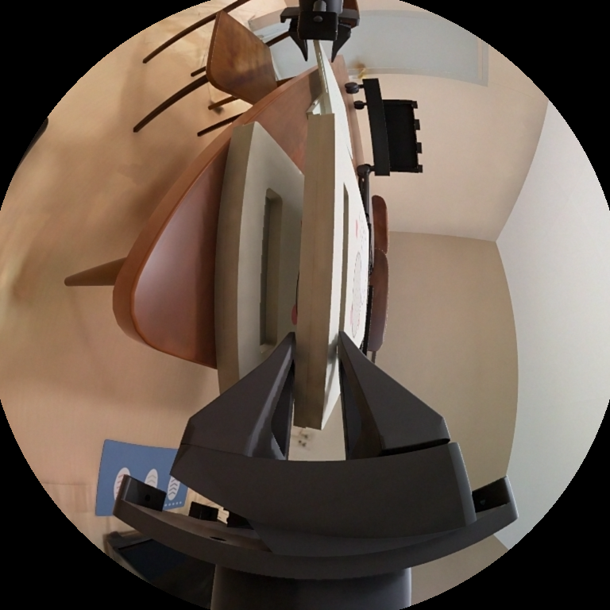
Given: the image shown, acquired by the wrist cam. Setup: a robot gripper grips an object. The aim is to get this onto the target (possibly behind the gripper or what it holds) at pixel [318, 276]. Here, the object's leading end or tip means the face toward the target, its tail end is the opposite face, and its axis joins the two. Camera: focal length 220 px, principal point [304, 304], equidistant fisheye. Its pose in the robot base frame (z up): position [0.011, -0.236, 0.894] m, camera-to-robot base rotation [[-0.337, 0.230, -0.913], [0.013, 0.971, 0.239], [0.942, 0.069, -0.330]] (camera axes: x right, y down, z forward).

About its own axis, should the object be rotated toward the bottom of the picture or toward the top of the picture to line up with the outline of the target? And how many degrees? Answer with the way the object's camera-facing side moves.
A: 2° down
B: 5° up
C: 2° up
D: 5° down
A

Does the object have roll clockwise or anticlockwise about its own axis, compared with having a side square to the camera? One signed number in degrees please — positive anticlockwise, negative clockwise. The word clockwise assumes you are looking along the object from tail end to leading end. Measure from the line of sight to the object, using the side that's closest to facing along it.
-4

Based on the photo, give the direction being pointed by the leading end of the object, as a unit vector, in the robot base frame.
[0.00, 0.00, -1.00]

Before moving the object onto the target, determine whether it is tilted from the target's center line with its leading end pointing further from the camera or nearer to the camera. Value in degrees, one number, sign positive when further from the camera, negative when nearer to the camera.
0

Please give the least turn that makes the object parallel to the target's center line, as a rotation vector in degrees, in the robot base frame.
[0, 0, 0]

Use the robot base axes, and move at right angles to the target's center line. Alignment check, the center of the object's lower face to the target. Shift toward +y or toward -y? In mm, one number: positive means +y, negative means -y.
-1.1

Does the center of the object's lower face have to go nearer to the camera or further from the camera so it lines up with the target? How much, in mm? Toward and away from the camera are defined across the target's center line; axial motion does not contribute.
Hard to tell from this view: probably between 13.0 mm nearer and 3.0 mm further. A closer look or another angle would help.

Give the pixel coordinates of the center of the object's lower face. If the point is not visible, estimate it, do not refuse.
[345, 277]

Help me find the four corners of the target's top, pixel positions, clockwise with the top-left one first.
[255, 117], [343, 227], [338, 332], [243, 426]

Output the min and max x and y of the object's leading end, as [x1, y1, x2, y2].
[293, 115, 359, 425]

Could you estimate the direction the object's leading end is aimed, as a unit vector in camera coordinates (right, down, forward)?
[-0.94, -0.07, 0.33]

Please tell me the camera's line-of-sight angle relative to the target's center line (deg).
74

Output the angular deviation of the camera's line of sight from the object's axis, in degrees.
81

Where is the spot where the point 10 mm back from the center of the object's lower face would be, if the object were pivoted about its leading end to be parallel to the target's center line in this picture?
[354, 277]

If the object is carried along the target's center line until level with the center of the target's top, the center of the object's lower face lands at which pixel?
[321, 276]
